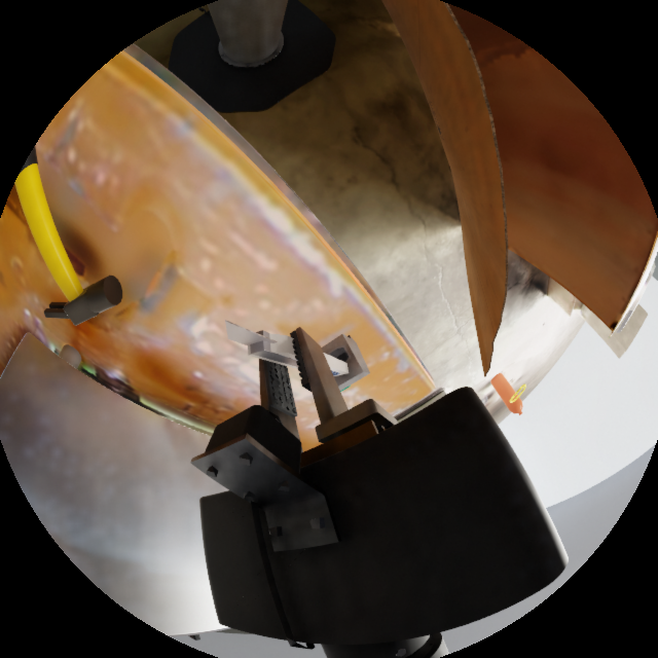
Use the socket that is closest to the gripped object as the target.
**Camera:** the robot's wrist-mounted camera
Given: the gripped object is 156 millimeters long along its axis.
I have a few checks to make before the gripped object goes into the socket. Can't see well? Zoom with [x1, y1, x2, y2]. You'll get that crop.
[270, 320, 380, 430]
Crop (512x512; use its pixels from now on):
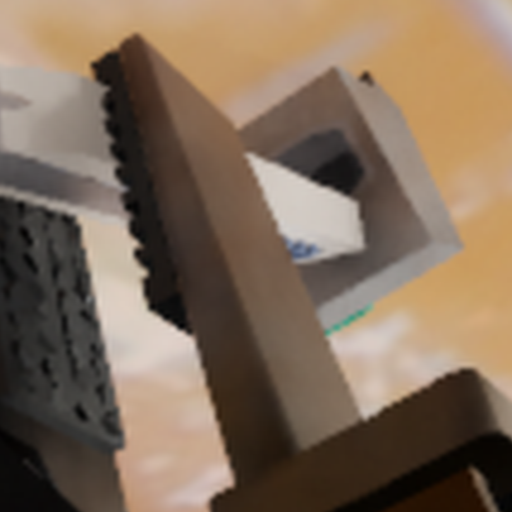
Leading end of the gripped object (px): (317, 235)
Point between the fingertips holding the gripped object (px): (91, 146)
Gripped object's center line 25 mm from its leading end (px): (274, 220)
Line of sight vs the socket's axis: 23°
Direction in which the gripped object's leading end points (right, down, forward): [0.37, 0.27, 0.89]
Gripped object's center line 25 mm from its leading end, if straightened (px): (270, 225)
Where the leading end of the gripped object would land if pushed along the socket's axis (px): (319, 235)
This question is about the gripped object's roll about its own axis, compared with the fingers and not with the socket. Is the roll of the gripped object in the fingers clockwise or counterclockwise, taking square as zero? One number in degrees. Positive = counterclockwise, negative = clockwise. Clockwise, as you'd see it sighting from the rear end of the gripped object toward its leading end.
-18
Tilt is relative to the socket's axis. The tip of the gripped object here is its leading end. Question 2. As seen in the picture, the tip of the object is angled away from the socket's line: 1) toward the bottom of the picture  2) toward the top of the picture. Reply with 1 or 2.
1
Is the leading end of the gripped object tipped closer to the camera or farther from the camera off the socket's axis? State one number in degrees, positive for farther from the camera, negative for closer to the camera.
1
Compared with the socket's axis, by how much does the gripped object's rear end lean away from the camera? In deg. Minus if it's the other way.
-1
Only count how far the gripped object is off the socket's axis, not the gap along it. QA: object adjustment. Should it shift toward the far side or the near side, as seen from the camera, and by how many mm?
Far side, 5.0 mm
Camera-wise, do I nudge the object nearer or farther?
farther
